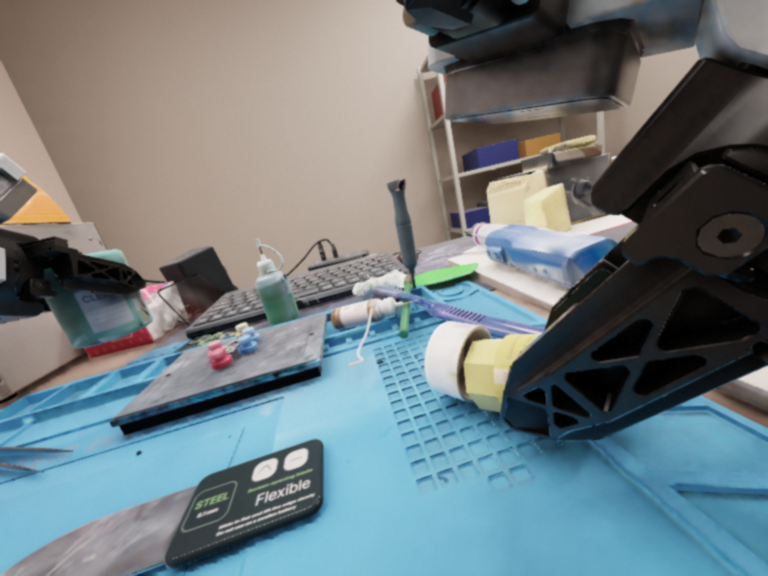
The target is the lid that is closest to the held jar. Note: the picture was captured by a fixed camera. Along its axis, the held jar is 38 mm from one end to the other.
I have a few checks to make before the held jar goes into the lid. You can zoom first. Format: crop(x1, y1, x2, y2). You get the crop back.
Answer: crop(400, 310, 550, 460)
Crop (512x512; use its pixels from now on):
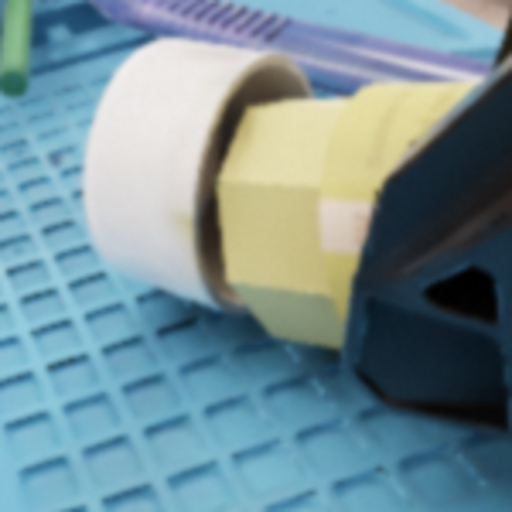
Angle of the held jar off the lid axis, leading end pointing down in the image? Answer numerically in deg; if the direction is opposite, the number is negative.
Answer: +10
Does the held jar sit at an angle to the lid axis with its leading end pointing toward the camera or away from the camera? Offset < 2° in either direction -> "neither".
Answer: Away
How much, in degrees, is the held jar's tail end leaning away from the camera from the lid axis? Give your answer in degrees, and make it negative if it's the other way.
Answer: -7
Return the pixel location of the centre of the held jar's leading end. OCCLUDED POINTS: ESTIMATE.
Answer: (284, 212)
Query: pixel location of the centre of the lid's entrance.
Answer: (262, 183)
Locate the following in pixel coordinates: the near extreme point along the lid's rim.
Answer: (203, 166)
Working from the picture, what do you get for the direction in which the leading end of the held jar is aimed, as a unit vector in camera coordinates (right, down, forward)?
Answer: [-0.65, 0.14, 0.75]
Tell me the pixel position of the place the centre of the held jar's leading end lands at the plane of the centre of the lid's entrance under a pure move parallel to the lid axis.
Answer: (259, 206)
